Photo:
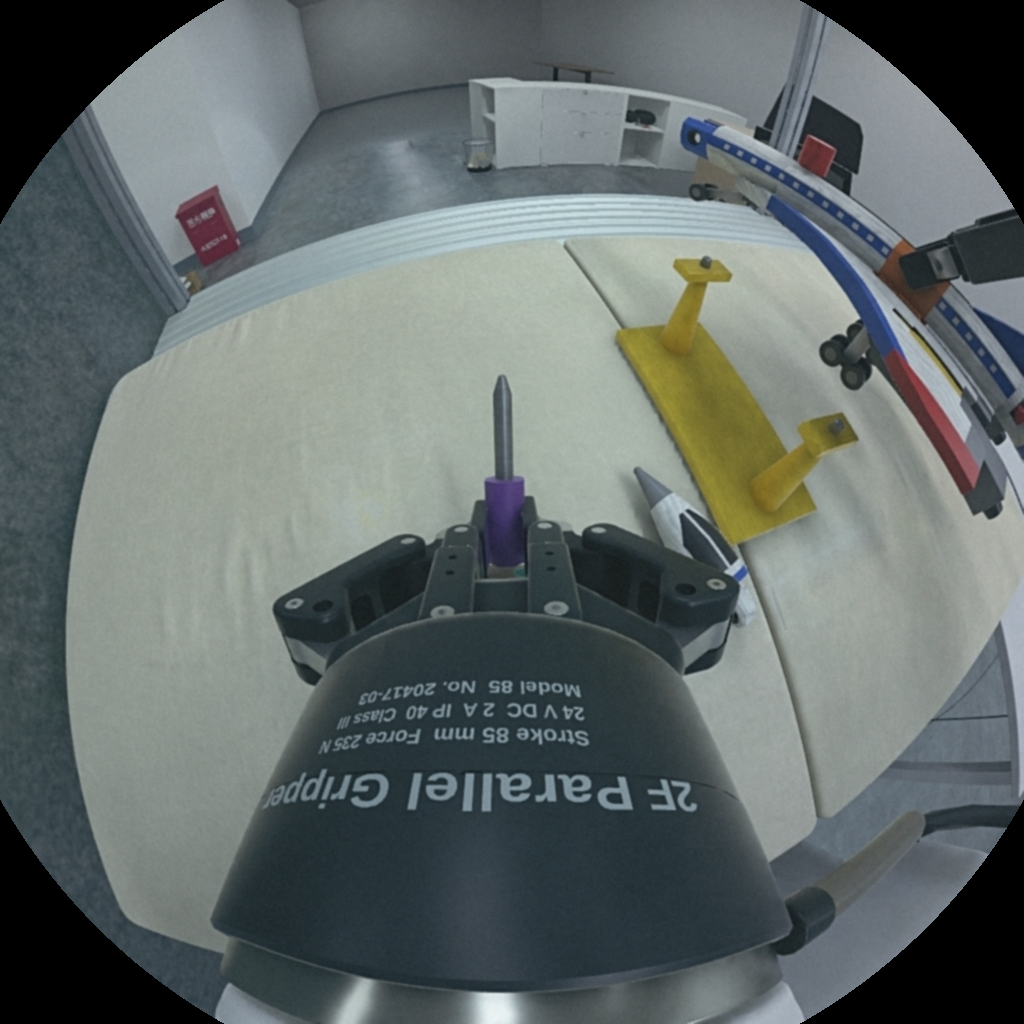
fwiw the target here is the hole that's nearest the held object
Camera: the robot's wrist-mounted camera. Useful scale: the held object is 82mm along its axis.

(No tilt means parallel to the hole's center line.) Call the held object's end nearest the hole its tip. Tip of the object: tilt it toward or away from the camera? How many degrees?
Toward, 9°
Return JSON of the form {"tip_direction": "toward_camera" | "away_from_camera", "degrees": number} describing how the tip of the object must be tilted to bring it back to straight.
{"tip_direction": "toward_camera", "degrees": 9}
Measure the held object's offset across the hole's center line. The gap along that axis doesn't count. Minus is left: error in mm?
-13.4 mm
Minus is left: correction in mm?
13.4 mm
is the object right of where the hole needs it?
no
